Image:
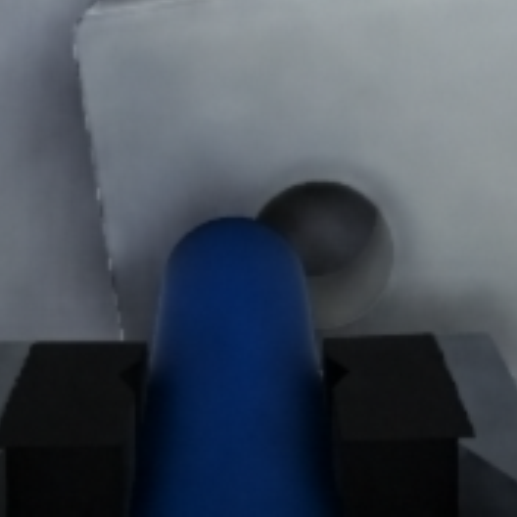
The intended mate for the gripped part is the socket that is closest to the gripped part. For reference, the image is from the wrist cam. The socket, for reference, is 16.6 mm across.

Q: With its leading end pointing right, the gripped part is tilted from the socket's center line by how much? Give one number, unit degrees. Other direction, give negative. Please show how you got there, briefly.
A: Leading end at (233,283)
30 mm back along its center line: (234,477)
If it were straight, that would be at (230,453)
The difference has a component of 2.3 px right
At about 12.56 px/mm, that's 2.3 / 12.56 = 0.2 mm
Its tail end leans asin(0.2 / 30) = 0° that way
=> 0

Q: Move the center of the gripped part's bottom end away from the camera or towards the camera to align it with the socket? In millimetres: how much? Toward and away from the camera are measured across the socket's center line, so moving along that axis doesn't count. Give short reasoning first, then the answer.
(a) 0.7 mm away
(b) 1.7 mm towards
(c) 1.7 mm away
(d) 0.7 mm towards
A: Leading end at (233,283), socket at (319,255)
Gap along the axis ≈ 1.3 mm
Pushed straight in, it lands at (233,278)
Its miss has a component of 14.7 px away from the camera
Scale that way ≈ 8.71 px/mm
Offset = 14.7 / 8.71 = 1.7 mm
=> b

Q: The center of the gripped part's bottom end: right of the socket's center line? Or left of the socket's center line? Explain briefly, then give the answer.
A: Leading end at (233,283), socket at (319,255)
Gap along the axis ≈ 1.3 mm
Pushed straight in, it lands at (233,278)
Its miss has a component of 87.6 px left
Scale that way ≈ 8.78 px/mm
Offset = 87.6 / 8.78 = 10.0 mm
=> left

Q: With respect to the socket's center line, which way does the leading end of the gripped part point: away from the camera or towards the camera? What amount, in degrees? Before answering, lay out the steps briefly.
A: Leading end at (233,283)
30 mm back along its center line: (234,477)
If it were straight, that would be at (230,453)
The difference has a component of 24.5 px away from the camera
At about 12.4 px/mm, that's 24.5 / 12.4 = 2.0 mm
Its tail end leans asin(2.0 / 30) = 4° that way, so its leading end points towards the camera
=> 4° towards
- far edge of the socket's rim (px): (326,328)
